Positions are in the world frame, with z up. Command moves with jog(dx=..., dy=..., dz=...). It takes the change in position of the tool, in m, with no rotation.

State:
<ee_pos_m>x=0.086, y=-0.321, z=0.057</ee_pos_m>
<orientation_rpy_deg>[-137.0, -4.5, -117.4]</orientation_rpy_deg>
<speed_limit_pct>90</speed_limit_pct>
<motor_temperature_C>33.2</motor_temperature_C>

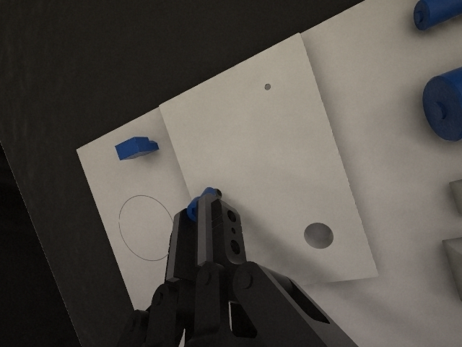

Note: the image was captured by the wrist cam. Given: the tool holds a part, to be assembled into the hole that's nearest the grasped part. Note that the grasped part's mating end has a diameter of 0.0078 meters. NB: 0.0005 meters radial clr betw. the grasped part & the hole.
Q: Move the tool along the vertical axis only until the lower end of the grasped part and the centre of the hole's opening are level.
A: jog(dx=0.000, dy=0.000, dz=-0.012)

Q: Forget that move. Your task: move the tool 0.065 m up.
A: jog(dx=0.000, dy=0.000, dz=0.065)
